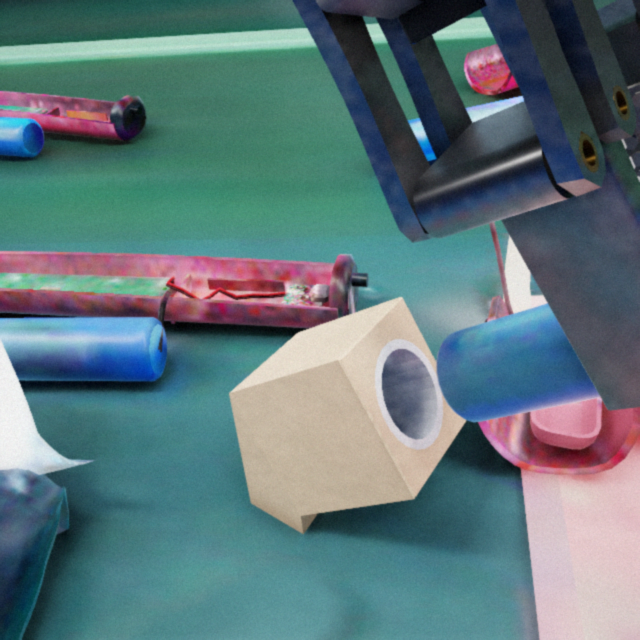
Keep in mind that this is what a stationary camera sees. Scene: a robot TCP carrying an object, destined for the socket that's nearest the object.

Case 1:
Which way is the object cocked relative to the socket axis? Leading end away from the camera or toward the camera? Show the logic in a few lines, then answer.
If it were straight, the object would be seen about 59° from end-on
It's seen about 54° from end-on
Its back end leans 59 - 54 = 5° toward the camera, so its leading end points away from the camera
Final answer: away
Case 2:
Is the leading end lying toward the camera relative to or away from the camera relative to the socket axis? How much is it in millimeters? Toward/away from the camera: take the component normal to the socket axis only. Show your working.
Leading end at (461, 377), socket at (410, 393)
Gap along the axis ≈ 15.6 mm
Pushed straight in, it lands at (414, 389)
Its miss has a component of 4.9 px away from the camera
Scale that way ≈ 2.02 px/mm
Offset = 4.9 / 2.02 = 2.4 mm
Final answer: away, 2.4 mm
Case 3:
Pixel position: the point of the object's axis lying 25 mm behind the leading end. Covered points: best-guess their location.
(542, 357)
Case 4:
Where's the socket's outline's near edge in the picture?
(383, 400)
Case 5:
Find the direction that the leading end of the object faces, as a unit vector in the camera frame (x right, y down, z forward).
[-0.67, 0.25, 0.69]
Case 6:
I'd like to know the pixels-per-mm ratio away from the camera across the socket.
2.0
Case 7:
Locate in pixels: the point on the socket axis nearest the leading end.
(457, 381)
